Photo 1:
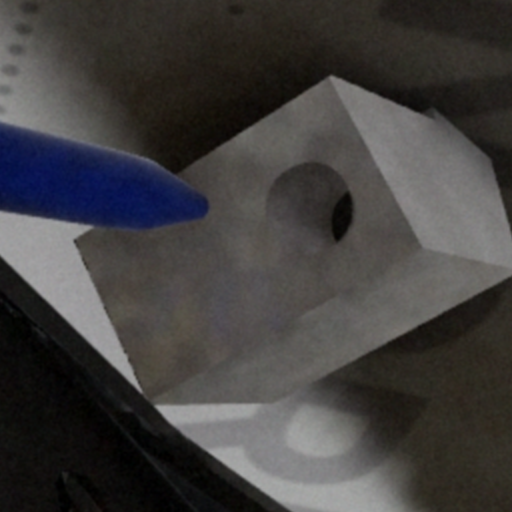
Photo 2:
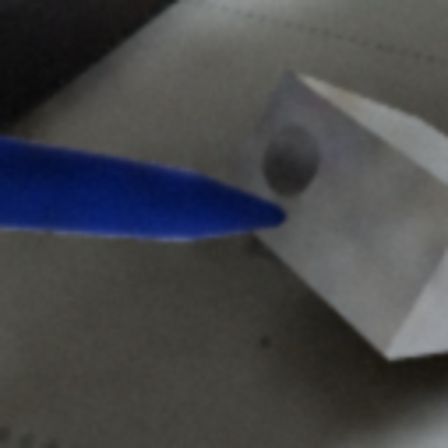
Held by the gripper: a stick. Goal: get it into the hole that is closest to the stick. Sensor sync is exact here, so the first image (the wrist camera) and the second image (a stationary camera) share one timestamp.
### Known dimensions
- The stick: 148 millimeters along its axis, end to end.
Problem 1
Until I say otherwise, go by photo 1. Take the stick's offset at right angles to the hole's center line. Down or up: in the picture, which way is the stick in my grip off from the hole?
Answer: down

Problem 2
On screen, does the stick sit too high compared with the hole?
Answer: No

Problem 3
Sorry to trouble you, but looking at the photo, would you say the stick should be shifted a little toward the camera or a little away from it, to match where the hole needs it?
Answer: toward
